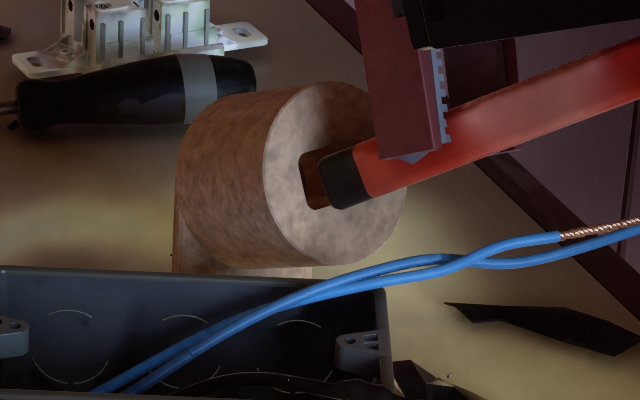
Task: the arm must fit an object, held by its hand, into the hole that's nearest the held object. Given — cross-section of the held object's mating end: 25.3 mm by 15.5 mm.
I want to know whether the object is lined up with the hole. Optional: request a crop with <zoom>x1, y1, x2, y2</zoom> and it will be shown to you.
<zoom>240, 40, 600, 400</zoom>
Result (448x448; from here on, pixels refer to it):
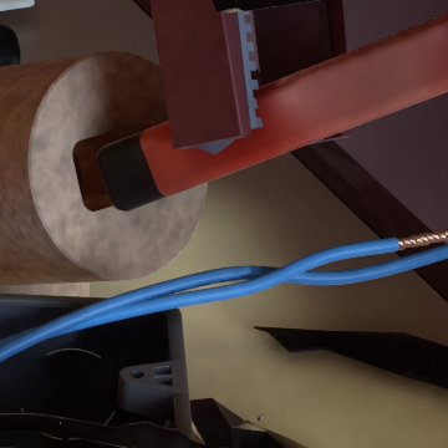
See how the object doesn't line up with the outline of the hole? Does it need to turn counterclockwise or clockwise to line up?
clockwise
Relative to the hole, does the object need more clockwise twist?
Yes.
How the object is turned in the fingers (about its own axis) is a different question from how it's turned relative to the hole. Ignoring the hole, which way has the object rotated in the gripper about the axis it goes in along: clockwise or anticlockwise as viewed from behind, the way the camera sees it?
anticlockwise
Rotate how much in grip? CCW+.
-13.1°
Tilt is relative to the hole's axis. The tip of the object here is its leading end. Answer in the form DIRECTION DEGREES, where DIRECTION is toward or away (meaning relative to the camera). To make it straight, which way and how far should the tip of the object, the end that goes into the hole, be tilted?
away 10.2
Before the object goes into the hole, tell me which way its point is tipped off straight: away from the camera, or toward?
Toward
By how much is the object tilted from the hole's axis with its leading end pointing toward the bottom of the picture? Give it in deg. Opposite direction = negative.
12.2
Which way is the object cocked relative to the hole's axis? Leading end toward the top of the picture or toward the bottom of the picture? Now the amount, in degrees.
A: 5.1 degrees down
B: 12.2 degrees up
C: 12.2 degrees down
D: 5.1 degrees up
C
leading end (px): (133, 172)
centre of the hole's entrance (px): (121, 165)
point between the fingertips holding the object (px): (263, 137)
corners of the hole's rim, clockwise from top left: (69, 143), (157, 117), (172, 186), (85, 214)
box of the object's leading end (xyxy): [88, 130, 176, 215]
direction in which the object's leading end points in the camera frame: [-0.71, 0.27, 0.65]
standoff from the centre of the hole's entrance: 0.36 cm
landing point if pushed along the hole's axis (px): (123, 173)
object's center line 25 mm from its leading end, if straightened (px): (205, 165)
